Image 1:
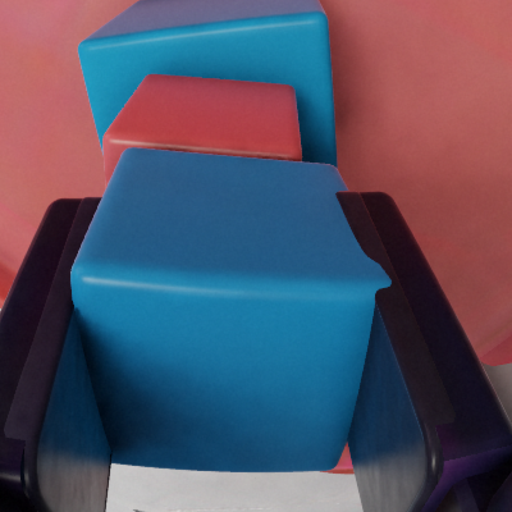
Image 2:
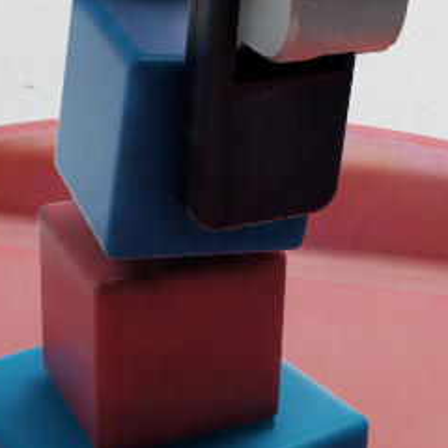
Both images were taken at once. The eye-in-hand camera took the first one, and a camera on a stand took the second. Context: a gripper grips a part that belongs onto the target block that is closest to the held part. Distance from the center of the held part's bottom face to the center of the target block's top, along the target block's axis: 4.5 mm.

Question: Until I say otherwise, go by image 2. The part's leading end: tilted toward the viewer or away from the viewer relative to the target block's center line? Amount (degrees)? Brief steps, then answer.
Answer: If it were straight, the part would be seen about 66° from end-on
It's seen about 63° from end-on
Its back end leans 66 - 63 = 3° toward the viewer, so its leading end points away from the viewer
Answer: away, 3°
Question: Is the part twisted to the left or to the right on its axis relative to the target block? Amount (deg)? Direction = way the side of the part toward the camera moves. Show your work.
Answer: Across its leading end, its midline runs from [77, 212] to [266, 205]
Matched to the target block, that would run from [78, 214] to [265, 203]
So it's rolled about 2° to the left
Answer: left, 2°
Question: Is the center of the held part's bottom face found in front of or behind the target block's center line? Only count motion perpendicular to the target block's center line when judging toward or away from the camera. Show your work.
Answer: Image 2: leading end at [175, 208], target block at [160, 226]
Image 1: leading end at [222, 245], target block at [197, 228]
Let g be the gap along the axis, d the offset away from image 2's camera, and s the offset to the right in image 2
s ≈ 2.1 mm
In image 2 it looks 2.6 mm out along the axis: 0.91 g + 0.42 d = 2.6
In image 1 it looks 4.0 mm across the axis (right is positive): -0.98 d + 0.21 s = 4.0
Solving: g = 4.5 mm, d = -3.6 mm
Answer: in front
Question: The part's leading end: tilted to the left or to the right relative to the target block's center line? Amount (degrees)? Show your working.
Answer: Leading end at [175, 208]
10 mm back along its center line: [185, 147]
If it were straight, that would be at [176, 145]
The difference has a component of 8.6 px to the right
At about 7.07 px/mm, that's 8.6 / 7.07 = 1.2 mm
Its back end leans asin(1.2 / 10) = 7° that way, so its leading end points to the left
Answer: left, 7°
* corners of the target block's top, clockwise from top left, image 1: [99, 134], [304, 152], [282, 304], [112, 287]
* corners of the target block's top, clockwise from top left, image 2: [35, 202], [212, 178], [290, 251], [98, 284]
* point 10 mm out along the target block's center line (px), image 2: [161, 164]
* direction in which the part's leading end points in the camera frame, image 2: [-0.21, 0.88, 0.42]
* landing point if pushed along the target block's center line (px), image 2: [175, 236]
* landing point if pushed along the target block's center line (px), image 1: [224, 227]
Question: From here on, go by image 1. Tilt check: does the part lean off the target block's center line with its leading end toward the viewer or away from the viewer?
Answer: away
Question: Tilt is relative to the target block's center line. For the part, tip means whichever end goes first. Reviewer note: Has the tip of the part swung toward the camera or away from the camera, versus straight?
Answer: The tip has swung 6° away from the camera.
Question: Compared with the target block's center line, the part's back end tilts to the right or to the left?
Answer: right
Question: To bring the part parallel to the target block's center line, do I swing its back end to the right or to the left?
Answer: left
